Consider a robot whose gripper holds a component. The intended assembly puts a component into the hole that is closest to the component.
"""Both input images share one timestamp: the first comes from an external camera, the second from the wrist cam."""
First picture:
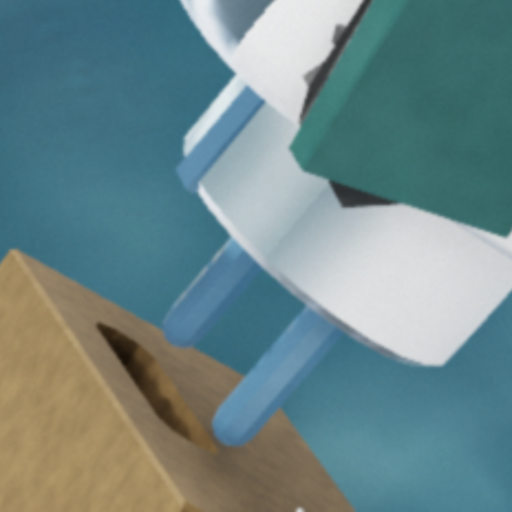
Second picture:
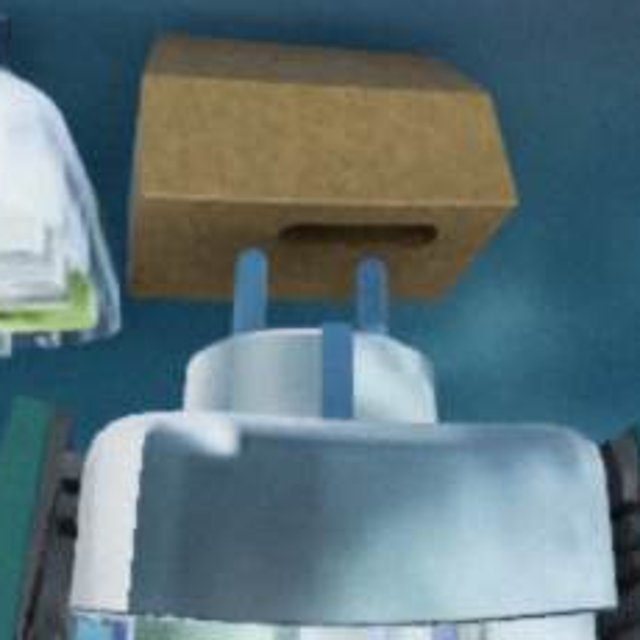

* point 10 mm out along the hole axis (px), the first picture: (210, 312)
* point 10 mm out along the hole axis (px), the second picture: (366, 292)
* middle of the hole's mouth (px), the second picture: (358, 237)
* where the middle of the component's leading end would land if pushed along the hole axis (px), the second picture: (310, 234)
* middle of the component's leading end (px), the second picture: (312, 255)
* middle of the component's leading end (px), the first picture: (196, 389)
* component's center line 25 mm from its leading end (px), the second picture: (310, 406)
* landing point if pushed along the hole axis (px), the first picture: (174, 418)

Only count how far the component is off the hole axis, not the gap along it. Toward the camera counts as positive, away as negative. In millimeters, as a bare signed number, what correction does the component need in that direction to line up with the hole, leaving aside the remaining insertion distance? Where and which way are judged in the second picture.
-3
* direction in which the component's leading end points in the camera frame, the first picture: [-0.63, 0.74, 0.22]

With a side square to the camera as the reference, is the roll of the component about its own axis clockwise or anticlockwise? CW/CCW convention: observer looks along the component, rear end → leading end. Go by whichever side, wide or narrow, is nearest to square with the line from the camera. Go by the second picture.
clockwise

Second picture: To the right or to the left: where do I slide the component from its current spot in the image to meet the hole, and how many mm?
To the right, 8 mm

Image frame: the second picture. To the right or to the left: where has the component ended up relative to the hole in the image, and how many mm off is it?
To the left, 8 mm

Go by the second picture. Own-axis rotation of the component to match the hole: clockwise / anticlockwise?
clockwise

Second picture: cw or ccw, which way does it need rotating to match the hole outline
cw

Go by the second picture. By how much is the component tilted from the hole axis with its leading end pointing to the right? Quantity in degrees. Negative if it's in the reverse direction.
6
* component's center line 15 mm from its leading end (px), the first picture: (286, 284)
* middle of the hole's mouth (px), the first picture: (156, 386)

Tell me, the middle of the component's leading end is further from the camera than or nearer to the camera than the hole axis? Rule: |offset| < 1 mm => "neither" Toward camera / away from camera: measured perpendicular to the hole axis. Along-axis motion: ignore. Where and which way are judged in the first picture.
nearer

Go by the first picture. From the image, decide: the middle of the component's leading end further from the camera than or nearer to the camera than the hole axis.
nearer
